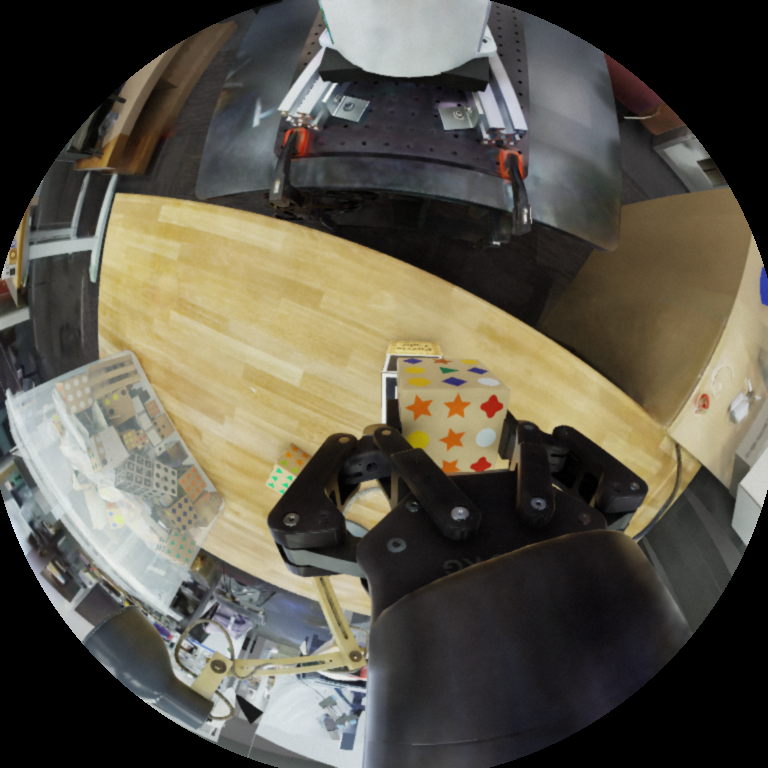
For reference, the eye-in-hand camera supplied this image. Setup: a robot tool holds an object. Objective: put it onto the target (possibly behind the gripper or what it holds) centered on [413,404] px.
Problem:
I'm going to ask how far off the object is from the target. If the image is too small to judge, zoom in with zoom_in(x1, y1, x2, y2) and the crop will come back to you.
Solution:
zoom_in(330, 290, 550, 510)
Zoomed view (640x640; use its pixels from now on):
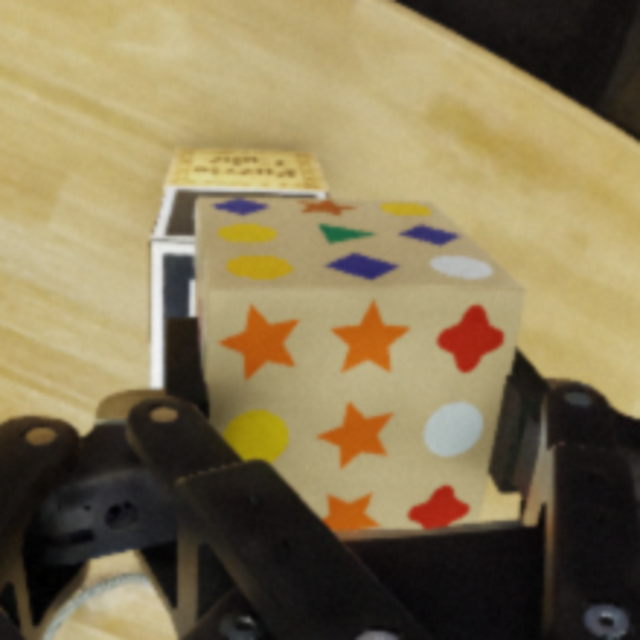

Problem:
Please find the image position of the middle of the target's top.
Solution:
(244, 332)

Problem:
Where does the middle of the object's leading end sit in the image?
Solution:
(310, 310)

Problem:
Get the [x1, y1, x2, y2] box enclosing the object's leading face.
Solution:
[192, 195, 434, 412]

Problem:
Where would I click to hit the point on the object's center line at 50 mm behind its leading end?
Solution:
(350, 415)

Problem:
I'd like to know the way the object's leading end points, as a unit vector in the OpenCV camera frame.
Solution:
[0.02, -0.35, 0.94]

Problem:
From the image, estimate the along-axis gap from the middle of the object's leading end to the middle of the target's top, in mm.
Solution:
32.1 mm

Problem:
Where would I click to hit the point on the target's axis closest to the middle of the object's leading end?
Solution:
(244, 388)

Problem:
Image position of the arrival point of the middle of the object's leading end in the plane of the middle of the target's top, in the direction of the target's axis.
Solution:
(301, 263)

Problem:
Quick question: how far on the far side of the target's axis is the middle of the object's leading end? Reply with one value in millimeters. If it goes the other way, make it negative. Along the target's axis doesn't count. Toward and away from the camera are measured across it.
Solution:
-20.1

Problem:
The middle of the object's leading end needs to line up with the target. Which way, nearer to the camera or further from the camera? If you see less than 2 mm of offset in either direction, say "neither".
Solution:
further

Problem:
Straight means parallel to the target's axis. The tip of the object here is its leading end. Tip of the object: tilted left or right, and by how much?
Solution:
Left by 4°

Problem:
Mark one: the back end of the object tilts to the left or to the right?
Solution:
right

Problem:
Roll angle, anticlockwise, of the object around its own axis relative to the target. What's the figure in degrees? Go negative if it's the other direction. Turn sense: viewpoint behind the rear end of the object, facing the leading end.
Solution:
0

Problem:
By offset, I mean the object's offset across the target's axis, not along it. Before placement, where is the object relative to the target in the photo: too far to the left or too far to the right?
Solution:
It's too far to the right.

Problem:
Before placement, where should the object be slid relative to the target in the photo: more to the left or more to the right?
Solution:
It should be slid more to the left.
